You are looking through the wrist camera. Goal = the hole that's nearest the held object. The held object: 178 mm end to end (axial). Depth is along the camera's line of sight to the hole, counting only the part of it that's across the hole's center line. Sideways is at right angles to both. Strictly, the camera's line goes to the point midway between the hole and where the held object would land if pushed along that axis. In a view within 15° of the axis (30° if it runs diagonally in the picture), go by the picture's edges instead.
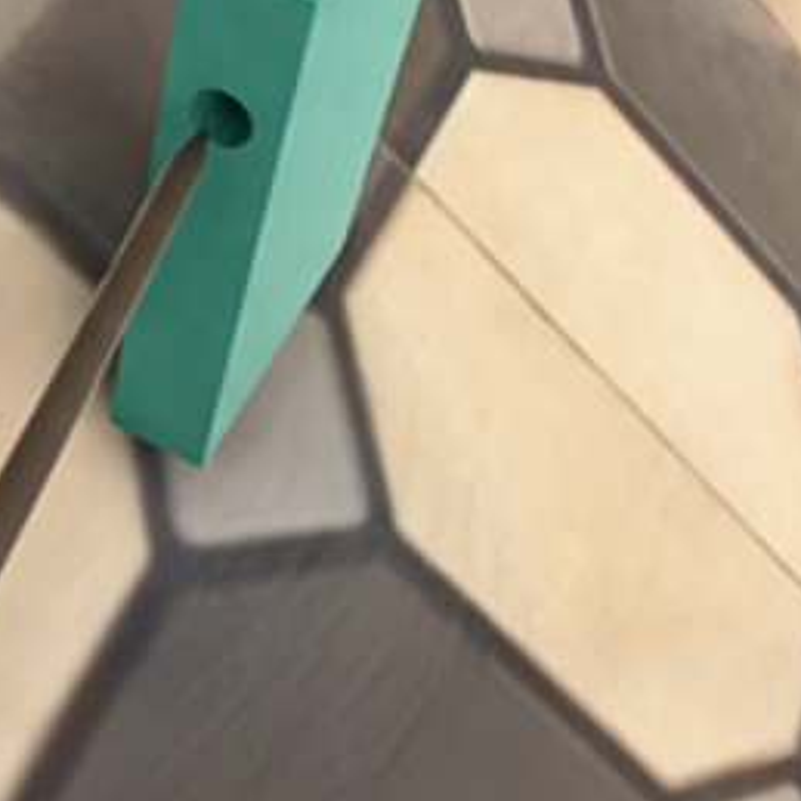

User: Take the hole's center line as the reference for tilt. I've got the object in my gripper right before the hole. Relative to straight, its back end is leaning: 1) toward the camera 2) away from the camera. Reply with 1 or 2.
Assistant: 1
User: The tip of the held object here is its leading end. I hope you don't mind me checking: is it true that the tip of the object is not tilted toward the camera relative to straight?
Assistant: Yes
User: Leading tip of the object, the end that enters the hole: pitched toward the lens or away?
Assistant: Away
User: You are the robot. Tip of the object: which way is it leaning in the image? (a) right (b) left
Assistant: b
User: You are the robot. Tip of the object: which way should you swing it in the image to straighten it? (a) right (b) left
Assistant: a
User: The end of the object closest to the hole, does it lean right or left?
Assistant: It leans left.
